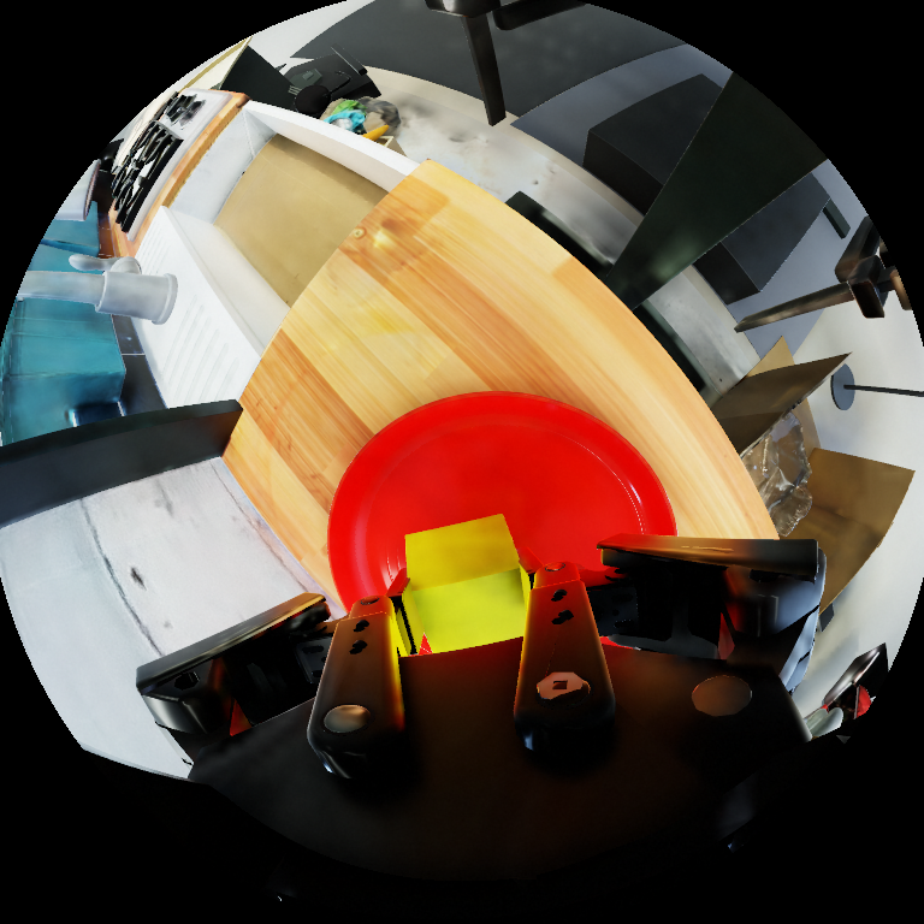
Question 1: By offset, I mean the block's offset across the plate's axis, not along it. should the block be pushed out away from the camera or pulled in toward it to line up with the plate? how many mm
pushed out away from the camera, 17.1 mm
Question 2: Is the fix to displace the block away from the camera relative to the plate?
Yes
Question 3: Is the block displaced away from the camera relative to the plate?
No
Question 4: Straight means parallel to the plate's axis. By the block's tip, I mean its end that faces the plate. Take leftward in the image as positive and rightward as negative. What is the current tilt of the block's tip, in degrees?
17.9°
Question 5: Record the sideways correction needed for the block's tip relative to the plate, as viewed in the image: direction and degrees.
Right, 17.9°
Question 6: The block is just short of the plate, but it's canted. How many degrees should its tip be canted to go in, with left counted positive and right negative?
-17.9°
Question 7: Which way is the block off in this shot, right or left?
It's off to the left.
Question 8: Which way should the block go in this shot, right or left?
It should go right.
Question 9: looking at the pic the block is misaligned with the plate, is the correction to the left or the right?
to the right
